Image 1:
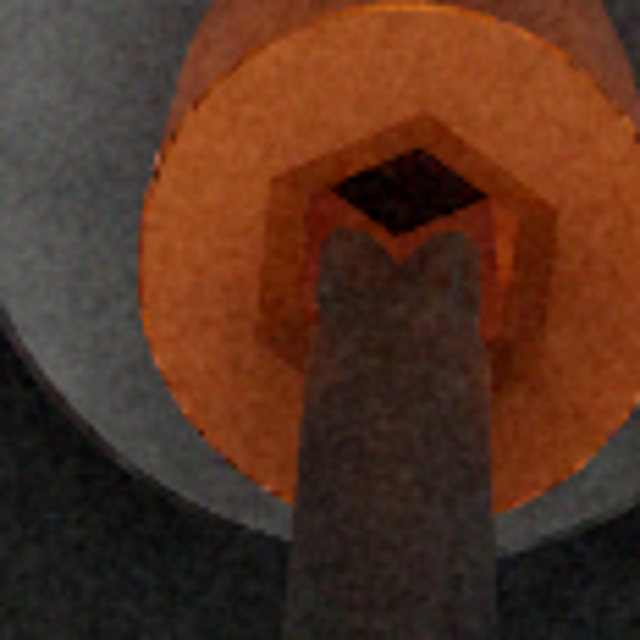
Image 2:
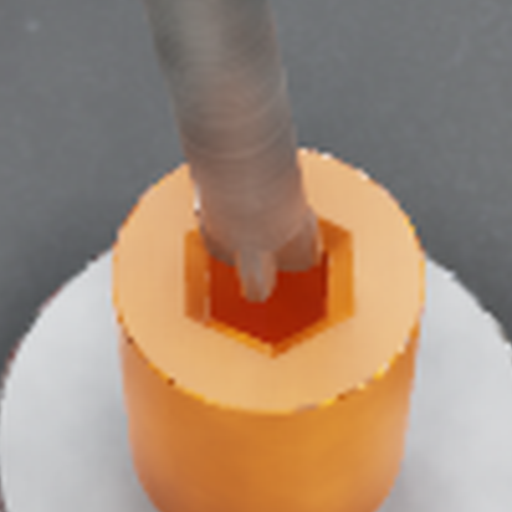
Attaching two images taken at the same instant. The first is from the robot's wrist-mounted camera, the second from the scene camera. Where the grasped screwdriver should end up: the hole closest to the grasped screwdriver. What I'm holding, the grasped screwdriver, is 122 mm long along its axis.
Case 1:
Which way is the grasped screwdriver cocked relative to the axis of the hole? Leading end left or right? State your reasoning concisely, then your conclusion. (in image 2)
Leading end at (266, 260)
30 mm back along its center line: (225, 80)
If it were straight, that would be at (267, 56)
The difference has a component of 42.1 px left
At about 13.25 px/mm, that's 42.1 / 13.25 = 3.2 mm
Its rear end leans asin(3.2 / 30) = 6° that way, so its leading end points right
=> right
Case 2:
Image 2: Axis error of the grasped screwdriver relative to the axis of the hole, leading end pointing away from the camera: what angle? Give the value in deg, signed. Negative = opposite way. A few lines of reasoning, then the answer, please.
Leading end at (266, 260)
30 mm back along its center line: (225, 80)
If it were straight, that would be at (267, 56)
The difference has a component of 23.9 px closer to the camera
At about 10.68 px/mm, that's 23.9 / 10.68 = 2.2 mm
Its rear end leans asin(2.2 / 30) = 4° that way, so its leading end points farther from the camera
=> 4
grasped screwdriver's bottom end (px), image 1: (399, 288)
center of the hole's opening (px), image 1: (406, 276)
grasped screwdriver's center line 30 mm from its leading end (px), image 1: (392, 559)
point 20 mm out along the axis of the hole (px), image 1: (406, 392)
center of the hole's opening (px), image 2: (269, 273)
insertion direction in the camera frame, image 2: [-0.14, 0.45, 0.88]
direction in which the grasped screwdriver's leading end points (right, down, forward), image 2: [-0.04, 0.38, 0.92]
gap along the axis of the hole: 1.9 mm
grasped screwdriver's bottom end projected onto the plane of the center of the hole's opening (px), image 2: (266, 271)
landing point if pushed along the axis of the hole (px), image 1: (399, 278)
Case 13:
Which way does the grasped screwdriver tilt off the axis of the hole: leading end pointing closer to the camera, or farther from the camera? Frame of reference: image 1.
closer
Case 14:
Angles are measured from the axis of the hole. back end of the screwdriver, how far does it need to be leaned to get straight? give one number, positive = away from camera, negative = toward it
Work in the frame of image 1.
-7°
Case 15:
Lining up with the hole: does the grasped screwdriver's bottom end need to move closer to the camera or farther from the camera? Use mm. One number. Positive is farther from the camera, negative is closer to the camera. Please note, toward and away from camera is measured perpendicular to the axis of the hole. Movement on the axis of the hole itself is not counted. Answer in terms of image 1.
-0.1
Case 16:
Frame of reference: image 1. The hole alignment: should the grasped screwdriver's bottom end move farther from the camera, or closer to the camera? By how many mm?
closer, 0.1 mm
